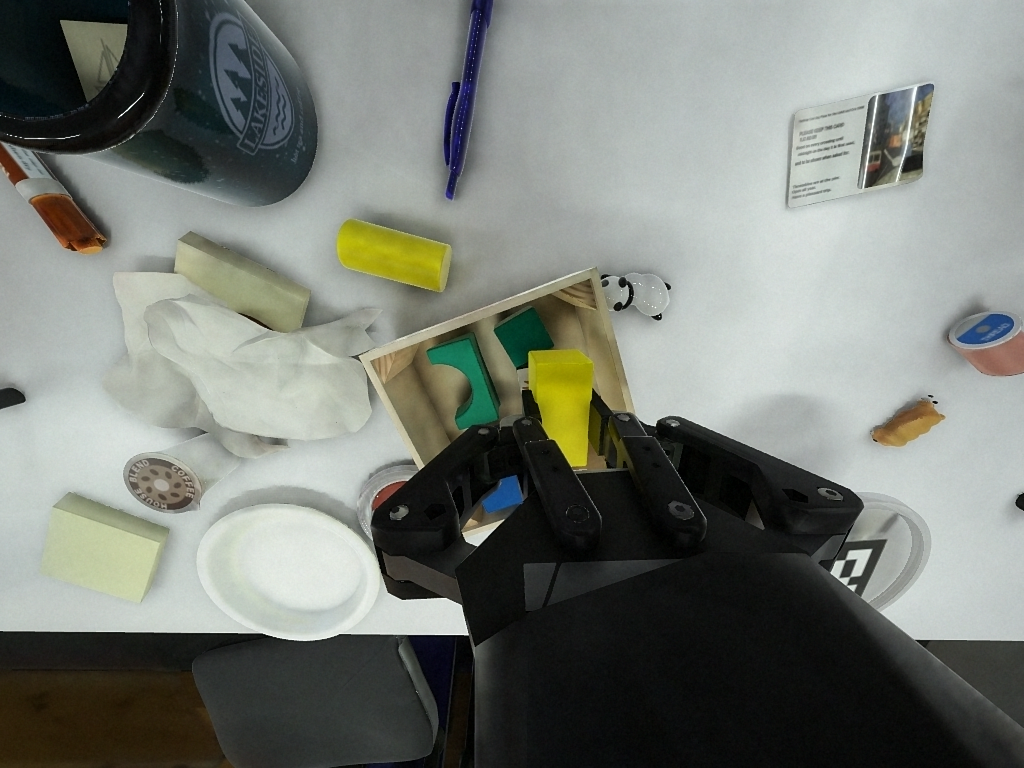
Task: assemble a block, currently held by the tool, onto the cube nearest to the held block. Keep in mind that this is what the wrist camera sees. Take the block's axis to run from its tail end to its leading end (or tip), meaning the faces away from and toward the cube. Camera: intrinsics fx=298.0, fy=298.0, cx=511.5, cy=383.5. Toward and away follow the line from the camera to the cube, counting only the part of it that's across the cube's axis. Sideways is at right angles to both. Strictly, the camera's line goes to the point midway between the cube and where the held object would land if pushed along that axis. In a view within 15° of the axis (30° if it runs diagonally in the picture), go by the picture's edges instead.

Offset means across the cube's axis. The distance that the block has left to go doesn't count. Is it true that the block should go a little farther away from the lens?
No
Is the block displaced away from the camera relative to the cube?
Yes
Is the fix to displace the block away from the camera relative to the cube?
No
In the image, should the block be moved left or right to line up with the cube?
Left
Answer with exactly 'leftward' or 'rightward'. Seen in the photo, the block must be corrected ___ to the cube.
leftward
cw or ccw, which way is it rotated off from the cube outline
cw
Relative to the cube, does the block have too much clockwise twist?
Yes.
